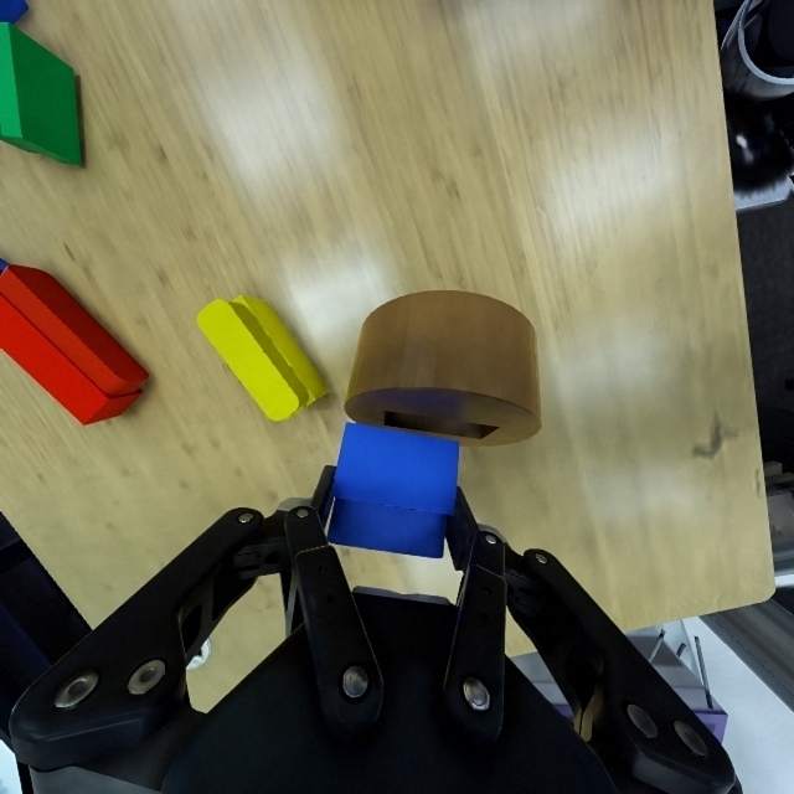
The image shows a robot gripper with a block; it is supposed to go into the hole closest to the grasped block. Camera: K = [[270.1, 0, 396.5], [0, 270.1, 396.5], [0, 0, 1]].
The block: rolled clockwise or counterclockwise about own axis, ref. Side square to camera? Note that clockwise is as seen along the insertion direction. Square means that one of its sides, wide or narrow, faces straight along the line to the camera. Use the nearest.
clockwise
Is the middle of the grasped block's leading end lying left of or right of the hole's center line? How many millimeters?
left, 21 mm
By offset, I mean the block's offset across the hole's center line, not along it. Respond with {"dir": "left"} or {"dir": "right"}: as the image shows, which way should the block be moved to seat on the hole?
{"dir": "right"}
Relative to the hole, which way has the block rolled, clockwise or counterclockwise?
clockwise
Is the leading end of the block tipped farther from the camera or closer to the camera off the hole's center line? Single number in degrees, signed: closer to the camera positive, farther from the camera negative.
1
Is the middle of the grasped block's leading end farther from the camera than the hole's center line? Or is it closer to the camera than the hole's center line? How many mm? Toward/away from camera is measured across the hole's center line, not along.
Hard to tell from this view: somewhere between 8 mm closer and 3 mm farther. I'd look again from closer, or from another side.
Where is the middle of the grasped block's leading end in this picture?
(400, 437)
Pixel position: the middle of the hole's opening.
(436, 426)
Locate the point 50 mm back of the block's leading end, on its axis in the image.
(386, 528)
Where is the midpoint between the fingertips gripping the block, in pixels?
(391, 487)
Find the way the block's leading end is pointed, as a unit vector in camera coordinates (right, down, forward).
[0.15, -0.93, 0.35]
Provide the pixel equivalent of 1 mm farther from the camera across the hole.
0.5
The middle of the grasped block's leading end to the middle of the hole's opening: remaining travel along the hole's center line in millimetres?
9 mm
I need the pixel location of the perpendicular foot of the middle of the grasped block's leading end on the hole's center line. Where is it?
(435, 440)
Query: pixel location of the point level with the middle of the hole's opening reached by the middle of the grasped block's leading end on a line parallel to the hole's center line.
(402, 422)
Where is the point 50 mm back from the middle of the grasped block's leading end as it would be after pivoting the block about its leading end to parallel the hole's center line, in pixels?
(387, 529)
